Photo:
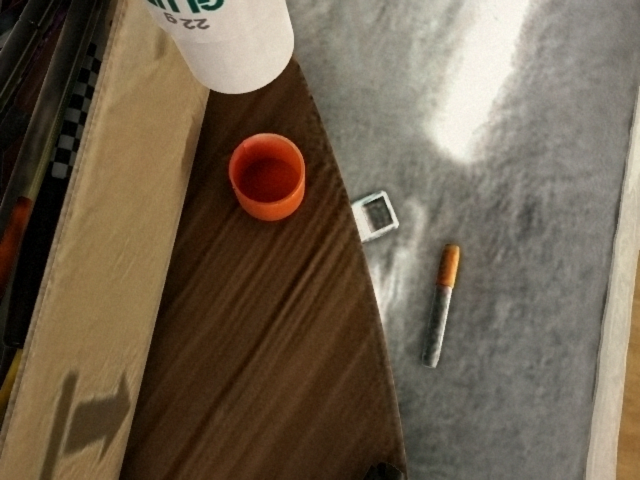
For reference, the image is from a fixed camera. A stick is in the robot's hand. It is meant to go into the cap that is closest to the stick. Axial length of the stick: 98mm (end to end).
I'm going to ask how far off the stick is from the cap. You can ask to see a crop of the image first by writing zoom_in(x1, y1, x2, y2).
zoom_in(140, 0, 460, 320)
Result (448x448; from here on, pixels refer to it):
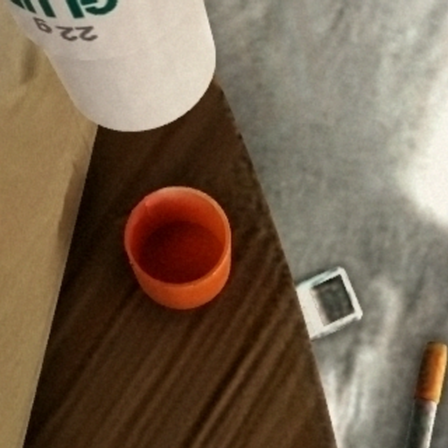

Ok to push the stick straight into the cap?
No. Tilt the stick's tail end 6° right and 10° closer to the camera, pivoting on its lower end. Then slide it straight in.
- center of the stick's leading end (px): (139, 64)
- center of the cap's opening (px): (177, 236)
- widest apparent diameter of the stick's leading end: 154 px
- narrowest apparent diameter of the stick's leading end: 126 px
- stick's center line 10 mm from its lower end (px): (122, 21)
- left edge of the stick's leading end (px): (65, 83)
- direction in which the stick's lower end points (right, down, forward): [0.12, 0.32, 0.94]
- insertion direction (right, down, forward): [-0.02, 0.19, 0.98]
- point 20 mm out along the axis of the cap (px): (171, 209)
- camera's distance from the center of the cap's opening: 22.4 cm
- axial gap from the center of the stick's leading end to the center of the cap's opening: 86.8 mm
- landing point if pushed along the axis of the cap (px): (175, 236)
